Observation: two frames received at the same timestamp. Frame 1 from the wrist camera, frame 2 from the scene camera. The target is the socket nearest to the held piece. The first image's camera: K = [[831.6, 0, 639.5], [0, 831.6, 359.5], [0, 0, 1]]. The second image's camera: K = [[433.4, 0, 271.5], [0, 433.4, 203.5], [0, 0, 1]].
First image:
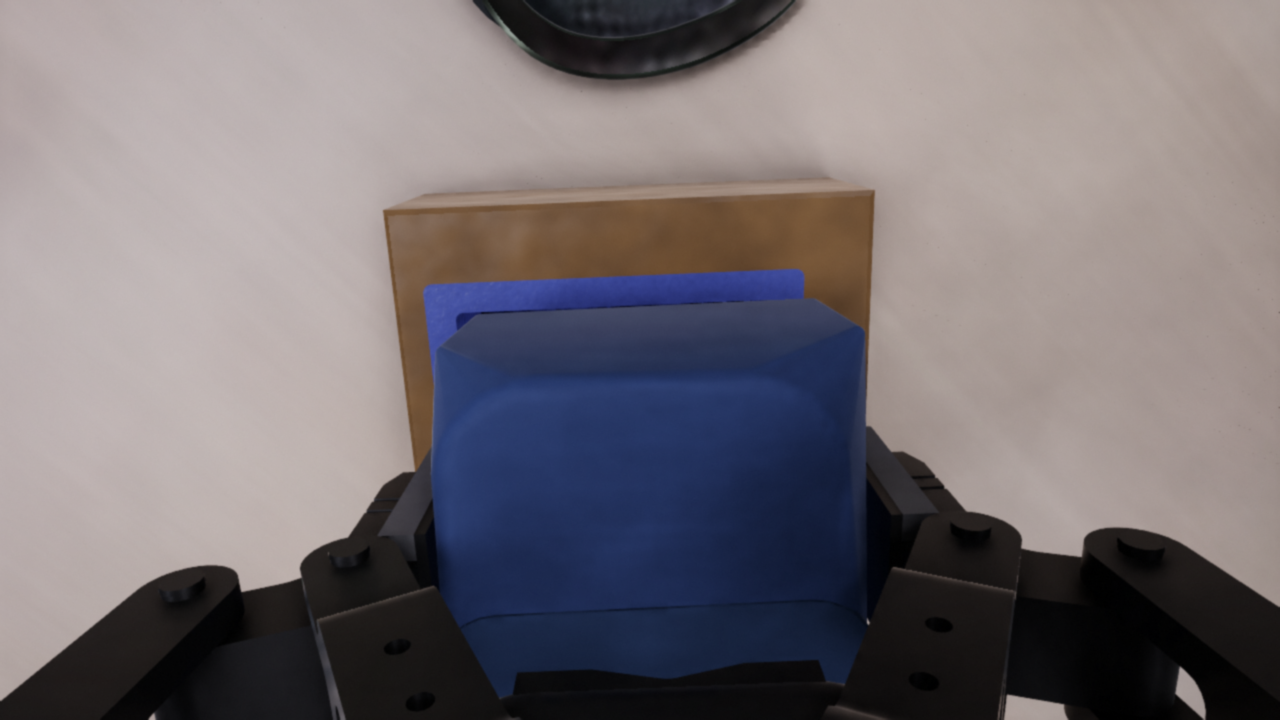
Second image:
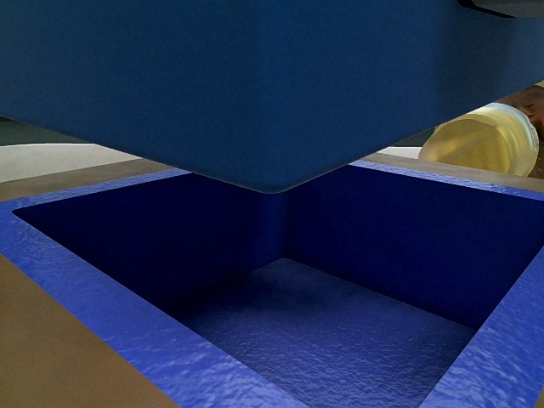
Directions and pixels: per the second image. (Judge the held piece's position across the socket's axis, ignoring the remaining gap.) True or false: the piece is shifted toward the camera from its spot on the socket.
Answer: False
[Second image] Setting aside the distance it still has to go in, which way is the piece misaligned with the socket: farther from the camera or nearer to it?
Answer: Farther
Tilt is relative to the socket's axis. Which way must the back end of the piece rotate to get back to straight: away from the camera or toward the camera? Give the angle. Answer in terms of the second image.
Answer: Away from the camera, 4°
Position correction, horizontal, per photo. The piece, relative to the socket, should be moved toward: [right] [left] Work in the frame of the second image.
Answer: Right
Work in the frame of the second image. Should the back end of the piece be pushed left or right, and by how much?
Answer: Right, 2°
